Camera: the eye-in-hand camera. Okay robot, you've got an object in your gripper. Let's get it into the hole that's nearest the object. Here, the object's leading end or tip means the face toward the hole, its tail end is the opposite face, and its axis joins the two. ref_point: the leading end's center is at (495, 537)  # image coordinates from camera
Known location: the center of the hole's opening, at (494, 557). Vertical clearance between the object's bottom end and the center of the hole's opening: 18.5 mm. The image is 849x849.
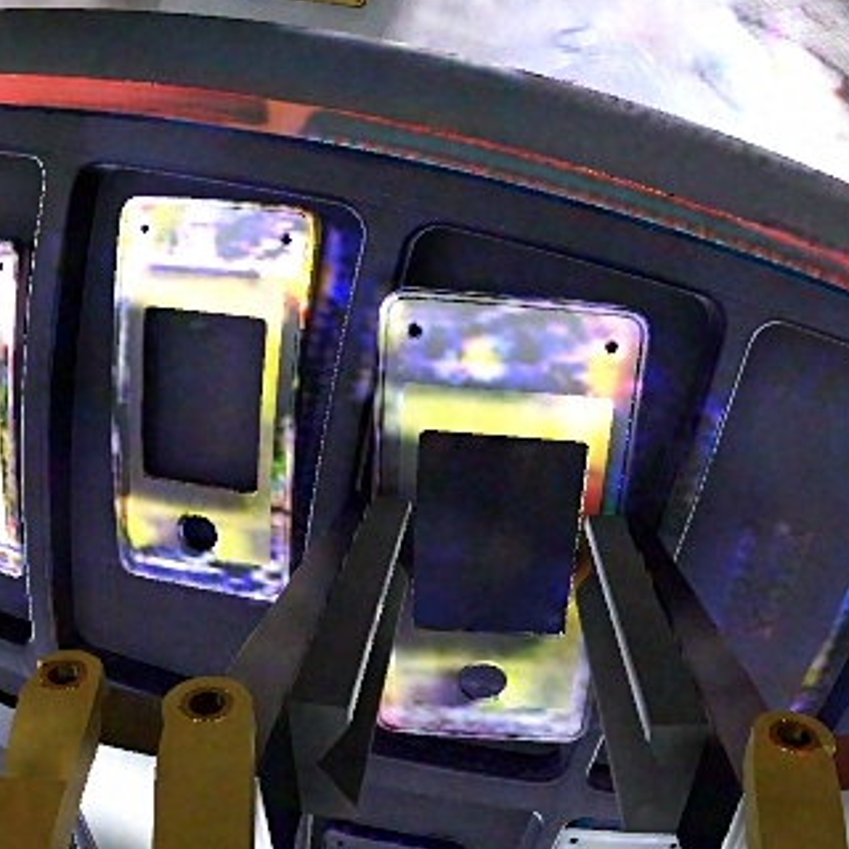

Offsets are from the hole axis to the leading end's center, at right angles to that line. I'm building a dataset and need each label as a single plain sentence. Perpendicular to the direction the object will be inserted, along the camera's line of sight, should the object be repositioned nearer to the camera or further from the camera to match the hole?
It should be repositioned further from the camera.
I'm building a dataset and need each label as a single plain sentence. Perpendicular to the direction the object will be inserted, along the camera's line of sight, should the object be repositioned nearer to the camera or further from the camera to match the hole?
It should be repositioned further from the camera.
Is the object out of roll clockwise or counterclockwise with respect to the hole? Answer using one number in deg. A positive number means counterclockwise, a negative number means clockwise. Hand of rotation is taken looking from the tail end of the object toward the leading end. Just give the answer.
9
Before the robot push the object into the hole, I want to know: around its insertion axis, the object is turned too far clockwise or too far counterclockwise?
Too far counterclockwise
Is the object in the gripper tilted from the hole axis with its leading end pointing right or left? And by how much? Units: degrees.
0°
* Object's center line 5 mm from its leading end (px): (495, 547)
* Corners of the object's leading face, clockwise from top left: (386, 284), (647, 308), (583, 727), (377, 714)
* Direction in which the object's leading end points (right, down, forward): [-0.06, -0.30, 0.95]
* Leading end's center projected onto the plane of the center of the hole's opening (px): (495, 504)
